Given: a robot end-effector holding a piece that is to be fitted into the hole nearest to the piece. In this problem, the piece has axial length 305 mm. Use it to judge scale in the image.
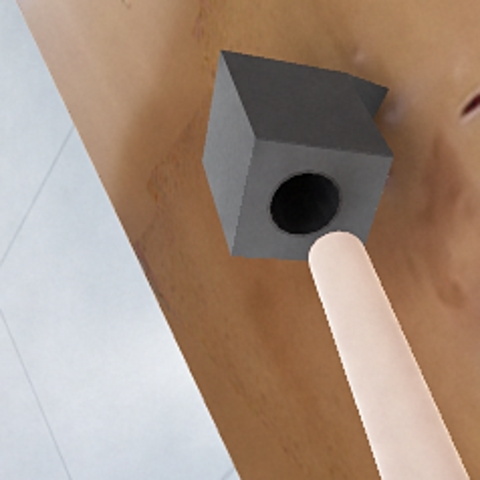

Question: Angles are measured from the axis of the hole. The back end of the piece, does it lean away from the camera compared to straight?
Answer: No

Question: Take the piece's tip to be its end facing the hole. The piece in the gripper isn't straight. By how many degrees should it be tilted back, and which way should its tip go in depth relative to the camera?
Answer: 10°, tip toward the camera

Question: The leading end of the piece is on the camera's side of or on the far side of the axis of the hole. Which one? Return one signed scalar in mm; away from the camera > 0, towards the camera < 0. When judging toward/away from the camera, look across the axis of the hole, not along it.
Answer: 2.2

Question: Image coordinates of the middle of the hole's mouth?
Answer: [305, 204]

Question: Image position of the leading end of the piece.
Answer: [336, 256]

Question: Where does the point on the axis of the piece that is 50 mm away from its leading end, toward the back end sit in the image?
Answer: [409, 422]

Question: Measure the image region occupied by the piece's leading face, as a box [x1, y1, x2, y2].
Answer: [308, 230, 365, 282]

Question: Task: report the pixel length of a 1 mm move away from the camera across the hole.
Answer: 4.2

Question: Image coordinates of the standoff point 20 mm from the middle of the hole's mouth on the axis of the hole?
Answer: [331, 266]

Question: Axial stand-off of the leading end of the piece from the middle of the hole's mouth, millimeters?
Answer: 15.6 mm

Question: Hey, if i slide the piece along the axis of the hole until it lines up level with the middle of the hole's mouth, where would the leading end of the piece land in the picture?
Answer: [316, 210]
